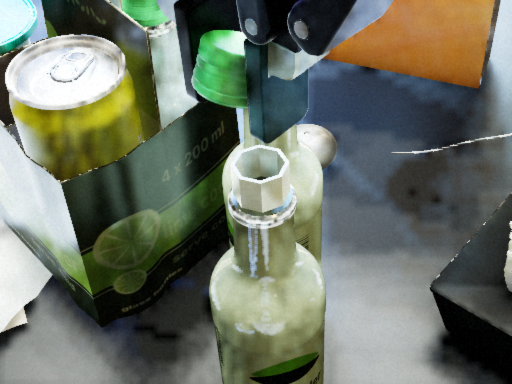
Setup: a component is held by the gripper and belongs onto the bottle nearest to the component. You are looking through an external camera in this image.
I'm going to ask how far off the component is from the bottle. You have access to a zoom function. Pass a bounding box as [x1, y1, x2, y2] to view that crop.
[120, 0, 360, 240]
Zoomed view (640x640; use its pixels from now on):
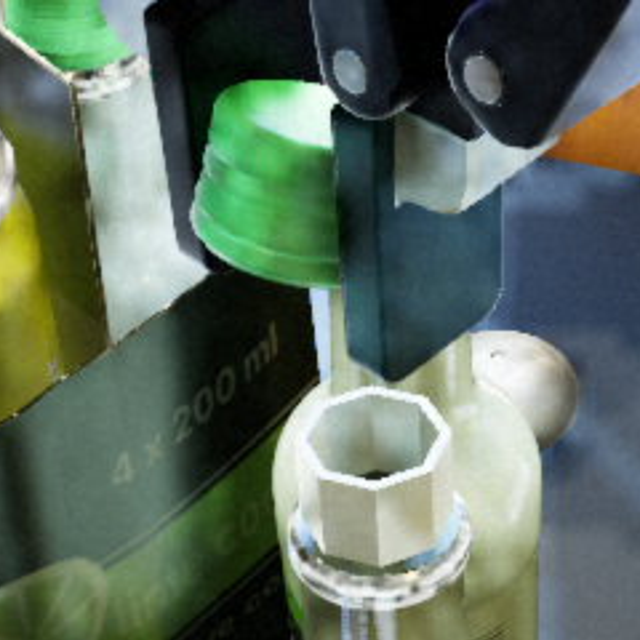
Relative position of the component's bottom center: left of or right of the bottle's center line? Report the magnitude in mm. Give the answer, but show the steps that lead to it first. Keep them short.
Bottom at (294, 250), bottle at (372, 436)
Gap along the axis ≈ 31.7 mm
Pushed straight on, it lands at (311, 447)
Its miss has a component of 61.6 px left
Scale that way ≈ 7.63 px/mm
Offset = 61.6 / 7.63 = 8.1 mm
Final answer: Left, 8.1 mm
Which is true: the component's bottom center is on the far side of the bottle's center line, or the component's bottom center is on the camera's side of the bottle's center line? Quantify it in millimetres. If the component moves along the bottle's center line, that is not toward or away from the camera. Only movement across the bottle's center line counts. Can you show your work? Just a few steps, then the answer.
Bottom at (294, 250), bottle at (372, 436)
Gap along the axis ≈ 31.7 mm
Pushed straight on, it lands at (311, 447)
Its miss has a component of 6.6 px towards the camera
Scale that way ≈ 5.02 px/mm
Offset = 6.6 / 5.02 = 1.3 mm
Final answer: Camera's side, 1.3 mm
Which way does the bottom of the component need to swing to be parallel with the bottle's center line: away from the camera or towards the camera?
Away
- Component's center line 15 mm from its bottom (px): (319, 131)
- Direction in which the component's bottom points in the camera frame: [-0.22, 0.86, 0.46]
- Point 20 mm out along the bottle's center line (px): (365, 315)
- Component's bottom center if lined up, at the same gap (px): (360, 238)
